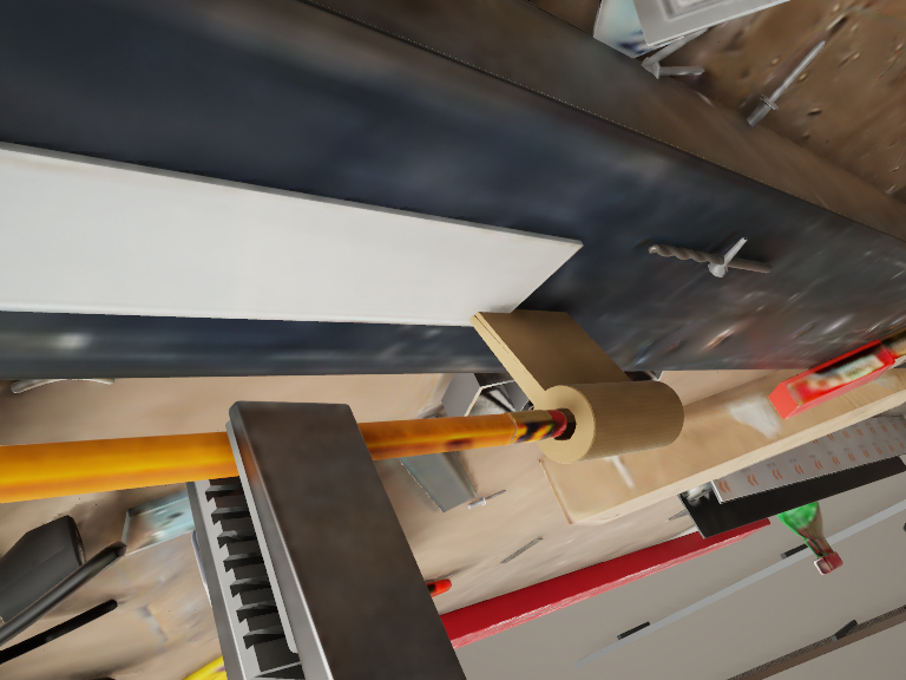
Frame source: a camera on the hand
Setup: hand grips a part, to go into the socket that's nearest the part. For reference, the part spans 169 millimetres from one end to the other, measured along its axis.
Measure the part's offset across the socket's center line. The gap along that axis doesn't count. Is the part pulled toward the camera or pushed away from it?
pulled
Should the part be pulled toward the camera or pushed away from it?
pushed
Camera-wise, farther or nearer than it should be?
Nearer
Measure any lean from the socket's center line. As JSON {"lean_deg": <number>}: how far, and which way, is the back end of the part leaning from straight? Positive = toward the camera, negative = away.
{"lean_deg": 4}
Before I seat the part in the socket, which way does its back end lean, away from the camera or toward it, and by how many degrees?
Toward the camera, by 4 degrees.
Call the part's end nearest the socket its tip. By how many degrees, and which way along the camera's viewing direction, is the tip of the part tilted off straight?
4° away from the camera
